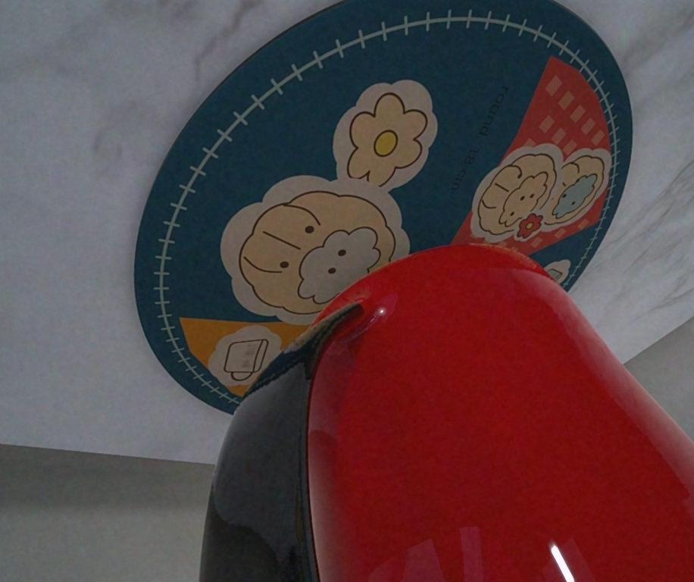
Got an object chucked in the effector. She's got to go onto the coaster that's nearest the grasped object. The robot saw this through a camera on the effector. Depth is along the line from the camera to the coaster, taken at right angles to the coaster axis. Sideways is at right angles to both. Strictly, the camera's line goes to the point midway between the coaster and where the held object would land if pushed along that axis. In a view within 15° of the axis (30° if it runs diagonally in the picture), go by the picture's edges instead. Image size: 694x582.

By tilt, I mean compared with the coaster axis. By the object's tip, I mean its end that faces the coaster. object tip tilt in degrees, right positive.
5
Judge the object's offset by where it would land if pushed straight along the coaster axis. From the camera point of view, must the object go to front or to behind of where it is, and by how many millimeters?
To behind, 8.9 mm
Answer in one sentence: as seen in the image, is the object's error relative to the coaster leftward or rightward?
Its error is leftward.
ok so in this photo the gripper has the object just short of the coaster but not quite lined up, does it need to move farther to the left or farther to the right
farther to the right
